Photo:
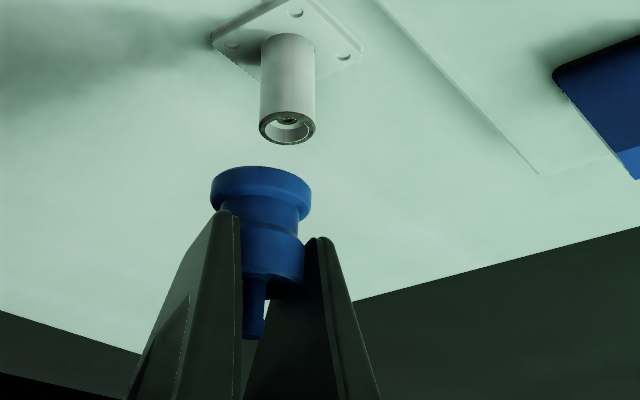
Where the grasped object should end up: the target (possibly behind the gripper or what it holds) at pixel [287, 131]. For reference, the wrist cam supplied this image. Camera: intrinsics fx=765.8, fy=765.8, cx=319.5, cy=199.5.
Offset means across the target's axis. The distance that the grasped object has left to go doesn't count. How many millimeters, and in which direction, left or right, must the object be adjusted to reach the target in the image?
3.5 mm, right
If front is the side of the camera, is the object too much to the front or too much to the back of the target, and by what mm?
Too much to the back, 2.5 mm.
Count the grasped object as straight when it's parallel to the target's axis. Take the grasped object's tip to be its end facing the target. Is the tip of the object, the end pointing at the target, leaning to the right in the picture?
Yes
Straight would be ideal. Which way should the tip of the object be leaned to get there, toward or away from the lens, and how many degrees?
Away from the lens, 4°
